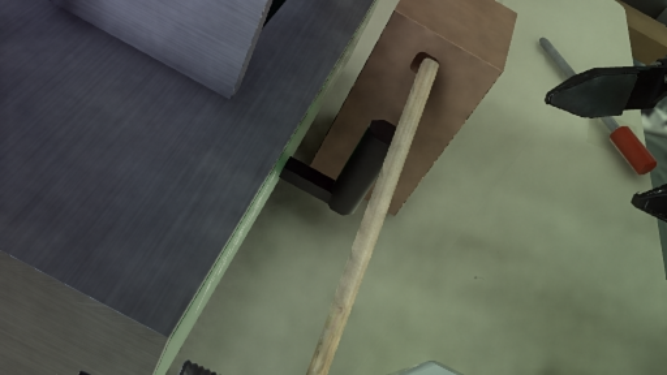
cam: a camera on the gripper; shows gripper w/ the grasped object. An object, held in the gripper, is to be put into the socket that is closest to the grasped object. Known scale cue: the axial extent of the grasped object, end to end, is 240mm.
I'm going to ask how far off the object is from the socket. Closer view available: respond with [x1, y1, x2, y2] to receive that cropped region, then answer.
[360, 0, 500, 140]
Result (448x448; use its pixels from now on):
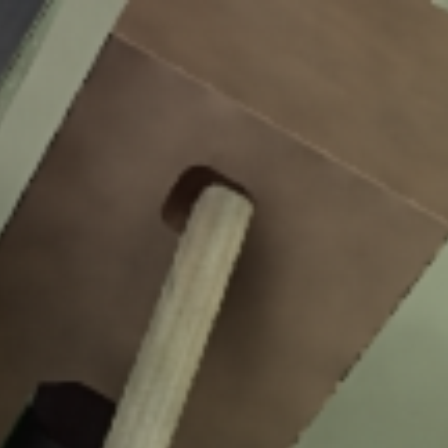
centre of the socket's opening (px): [207, 208]
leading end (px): [223, 206]
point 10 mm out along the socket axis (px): [193, 241]
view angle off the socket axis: 31°
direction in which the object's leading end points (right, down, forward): [0.32, -0.76, 0.56]
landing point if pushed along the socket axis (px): [229, 194]
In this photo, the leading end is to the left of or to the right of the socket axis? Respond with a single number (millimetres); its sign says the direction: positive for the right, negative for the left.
2.1
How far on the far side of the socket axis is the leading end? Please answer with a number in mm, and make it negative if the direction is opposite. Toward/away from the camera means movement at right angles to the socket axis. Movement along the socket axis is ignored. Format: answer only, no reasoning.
-3.7
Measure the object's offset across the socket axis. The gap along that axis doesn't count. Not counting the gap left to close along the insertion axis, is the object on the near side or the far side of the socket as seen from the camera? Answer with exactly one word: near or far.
near
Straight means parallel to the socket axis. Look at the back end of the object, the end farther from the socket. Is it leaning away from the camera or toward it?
Away
